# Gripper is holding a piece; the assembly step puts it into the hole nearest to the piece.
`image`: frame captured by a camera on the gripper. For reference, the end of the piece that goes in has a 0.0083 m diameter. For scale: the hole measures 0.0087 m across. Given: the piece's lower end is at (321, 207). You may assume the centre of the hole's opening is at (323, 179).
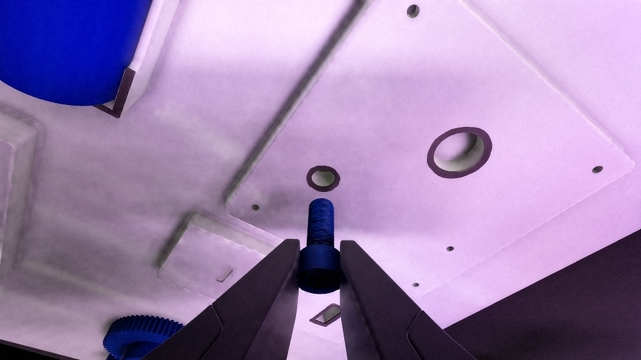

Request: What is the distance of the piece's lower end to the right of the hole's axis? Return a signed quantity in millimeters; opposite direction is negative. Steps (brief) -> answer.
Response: Leading end at (321, 207), hole at (323, 179)
Gap along the axis ≈ 17.9 mm
Pushed straight in, it lands at (322, 173)
Its miss has a component of 0.5 px to the left
Scale that way ≈ 2.67 px/mm
Offset = 0.5 / 2.67 = 0.2 mm
So: -0.2
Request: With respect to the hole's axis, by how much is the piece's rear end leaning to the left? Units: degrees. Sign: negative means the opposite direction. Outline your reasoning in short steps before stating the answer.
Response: Leading end at (321, 207)
20 mm back along its center line: (319, 257)
If it were straight, that would be at (319, 255)
The difference has a component of 0.6 px to the right
At about 3.49 px/mm, that's 0.6 / 3.49 = 0.2 mm
Its rear end leans asin(0.2 / 20) = 1° that way, so its leading end points to the left
So: -1
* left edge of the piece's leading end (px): (308, 206)
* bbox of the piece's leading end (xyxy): [309, 198, 333, 215]
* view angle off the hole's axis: 39°
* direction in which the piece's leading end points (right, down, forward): [0.02, -0.66, 0.75]
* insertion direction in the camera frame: [0.03, -0.63, 0.77]
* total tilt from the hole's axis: 2°
